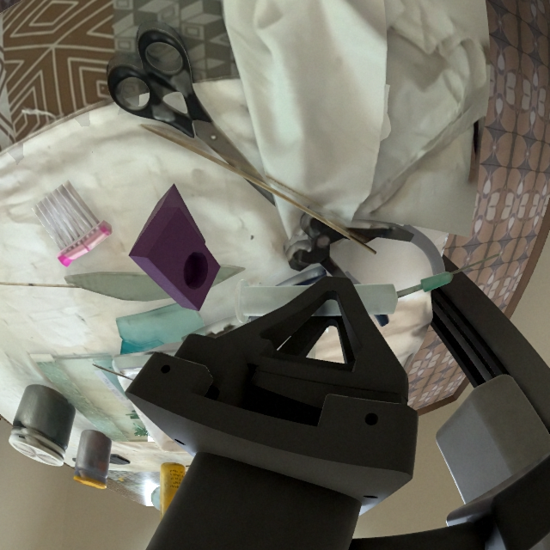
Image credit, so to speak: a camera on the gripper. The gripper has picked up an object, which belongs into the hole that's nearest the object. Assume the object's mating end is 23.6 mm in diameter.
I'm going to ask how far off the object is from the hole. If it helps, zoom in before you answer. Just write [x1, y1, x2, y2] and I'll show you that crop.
[80, 100, 420, 440]
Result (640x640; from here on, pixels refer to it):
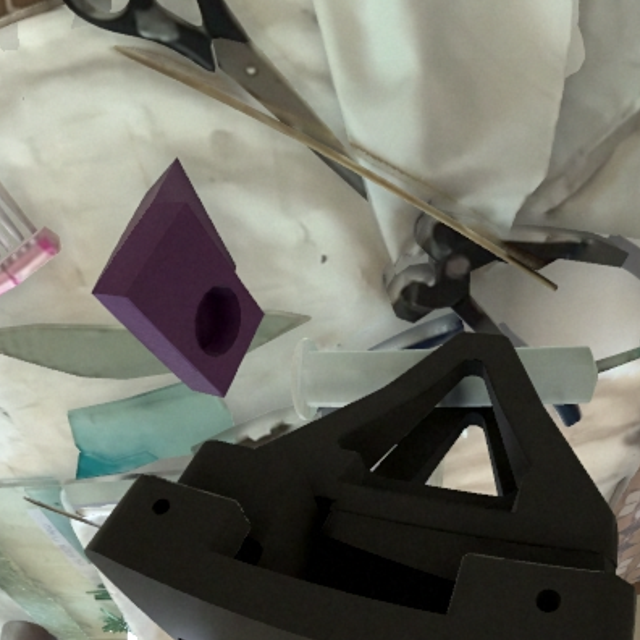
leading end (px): (304, 379)
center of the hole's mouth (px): (219, 321)
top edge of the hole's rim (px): (225, 285)
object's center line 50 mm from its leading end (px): (478, 376)
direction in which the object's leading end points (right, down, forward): [-0.98, 0.03, 0.21]

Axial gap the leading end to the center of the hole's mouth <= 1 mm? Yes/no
no
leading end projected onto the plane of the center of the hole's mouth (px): (197, 358)

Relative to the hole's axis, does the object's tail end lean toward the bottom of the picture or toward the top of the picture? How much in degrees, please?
up, 9.4°

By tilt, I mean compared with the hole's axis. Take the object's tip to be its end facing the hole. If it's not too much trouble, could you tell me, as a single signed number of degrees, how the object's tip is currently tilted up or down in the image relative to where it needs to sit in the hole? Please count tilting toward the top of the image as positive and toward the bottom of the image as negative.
-9.4°

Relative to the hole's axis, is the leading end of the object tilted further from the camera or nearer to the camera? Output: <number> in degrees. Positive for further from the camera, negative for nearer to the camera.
-10.9

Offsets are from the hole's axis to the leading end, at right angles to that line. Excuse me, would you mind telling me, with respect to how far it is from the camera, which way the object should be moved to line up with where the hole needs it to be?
Farther from the camera

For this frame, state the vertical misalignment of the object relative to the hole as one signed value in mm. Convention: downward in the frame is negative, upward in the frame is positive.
-13.7 mm
